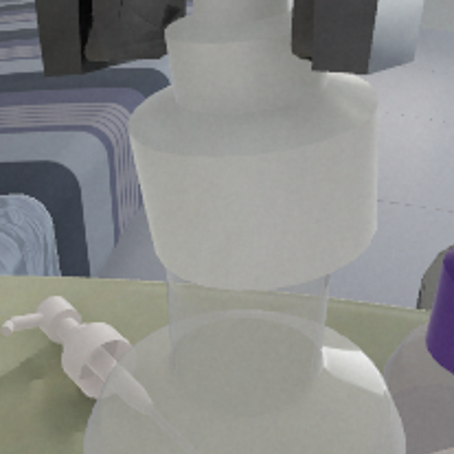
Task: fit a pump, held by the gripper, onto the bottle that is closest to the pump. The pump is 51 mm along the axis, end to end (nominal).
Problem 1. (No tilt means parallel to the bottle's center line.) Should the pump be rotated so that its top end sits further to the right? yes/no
yes

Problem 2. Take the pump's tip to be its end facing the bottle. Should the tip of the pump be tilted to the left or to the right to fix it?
The tip should be tilted to the left.

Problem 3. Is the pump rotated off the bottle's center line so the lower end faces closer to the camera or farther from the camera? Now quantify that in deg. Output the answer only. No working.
farther, 3 degrees

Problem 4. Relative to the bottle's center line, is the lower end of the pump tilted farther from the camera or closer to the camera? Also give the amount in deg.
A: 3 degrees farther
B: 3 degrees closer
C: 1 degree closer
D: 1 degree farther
A

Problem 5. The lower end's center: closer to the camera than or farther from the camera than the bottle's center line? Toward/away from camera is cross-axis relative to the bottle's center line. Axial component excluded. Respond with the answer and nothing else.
farther

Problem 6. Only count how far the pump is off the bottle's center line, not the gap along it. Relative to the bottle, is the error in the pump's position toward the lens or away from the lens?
Away from the lens
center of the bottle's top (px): (245, 358)
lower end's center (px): (264, 227)
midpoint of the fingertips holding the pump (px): (230, 48)
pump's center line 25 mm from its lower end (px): (250, 12)

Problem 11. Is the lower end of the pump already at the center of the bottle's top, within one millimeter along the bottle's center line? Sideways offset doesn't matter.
no
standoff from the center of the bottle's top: 18.4 mm
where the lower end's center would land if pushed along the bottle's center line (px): (258, 354)
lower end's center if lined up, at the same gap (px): (249, 230)
